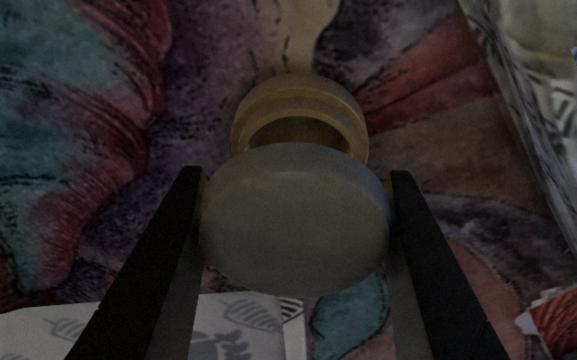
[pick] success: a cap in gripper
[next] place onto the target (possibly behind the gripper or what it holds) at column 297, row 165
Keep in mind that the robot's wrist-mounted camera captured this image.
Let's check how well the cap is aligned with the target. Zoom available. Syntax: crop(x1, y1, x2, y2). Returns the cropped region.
crop(130, 0, 480, 350)
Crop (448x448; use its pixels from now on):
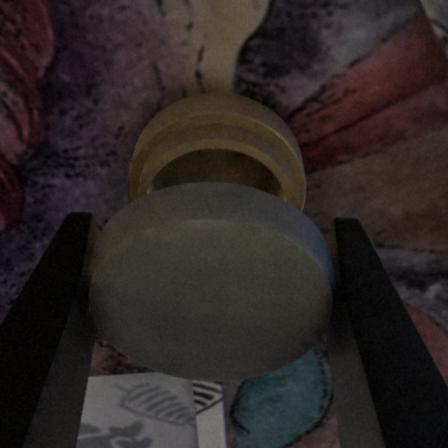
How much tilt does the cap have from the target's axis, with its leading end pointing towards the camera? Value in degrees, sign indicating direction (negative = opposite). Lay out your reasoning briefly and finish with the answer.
If it were straight, the cap would be seen about 38° from end-on
It's seen about 46° from end-on
Its rear end leans 46 - 38 = 8° away from the camera, so its leading end points towards the camera
=> 8
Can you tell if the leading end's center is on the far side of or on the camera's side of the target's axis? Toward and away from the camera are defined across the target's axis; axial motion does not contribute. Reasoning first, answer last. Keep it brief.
Leading end at (211, 273), target at (215, 211)
Gap along the axis ≈ 29.3 mm
Pushed straight on, it lands at (215, 184)
Its miss has a component of 27.5 px towards the camera
Scale that way ≈ 4.15 px/mm
Offset = 27.5 / 4.15 = 6.6 mm
=> Camera's side
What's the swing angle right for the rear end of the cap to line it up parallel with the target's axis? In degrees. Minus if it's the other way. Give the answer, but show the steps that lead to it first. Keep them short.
Leading end at (211, 273)
10 mm back along its center line: (209, 319)
If it were straight, that would be at (209, 313)
The difference has a component of 0.0 px right
At about 6.51 px/mm, that's 0.0 / 6.51 = 0.0 mm
Its rear end leans asin(0.0 / 10) = 0° that way
=> 0
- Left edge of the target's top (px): (134, 208)
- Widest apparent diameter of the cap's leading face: 239 px
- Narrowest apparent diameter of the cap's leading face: 167 px
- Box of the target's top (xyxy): [134, 139, 297, 275]
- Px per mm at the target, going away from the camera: 4.0
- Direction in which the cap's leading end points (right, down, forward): [0.04, -0.67, 0.74]
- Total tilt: 8°
